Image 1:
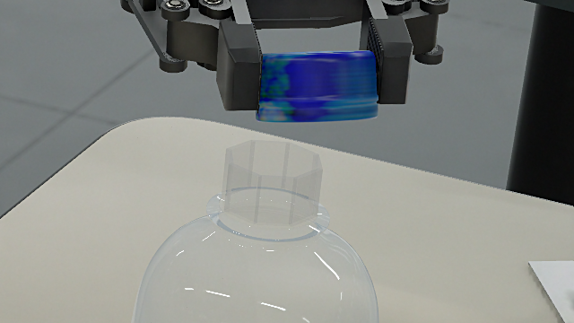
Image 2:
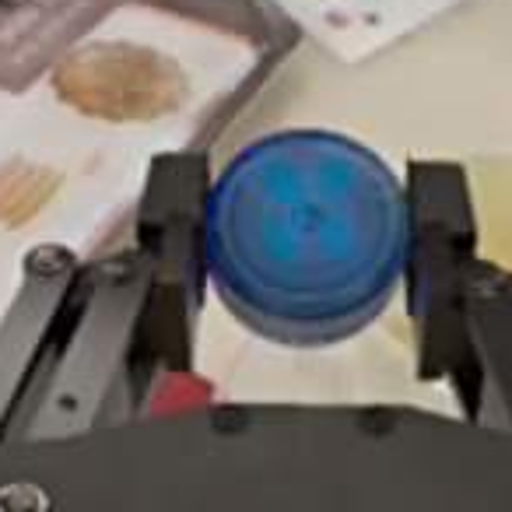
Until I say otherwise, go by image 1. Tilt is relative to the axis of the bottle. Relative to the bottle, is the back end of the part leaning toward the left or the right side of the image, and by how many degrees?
Toward the left side, 8 degrees
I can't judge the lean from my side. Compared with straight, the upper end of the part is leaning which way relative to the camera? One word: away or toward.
away
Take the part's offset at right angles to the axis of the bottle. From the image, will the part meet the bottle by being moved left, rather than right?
Yes
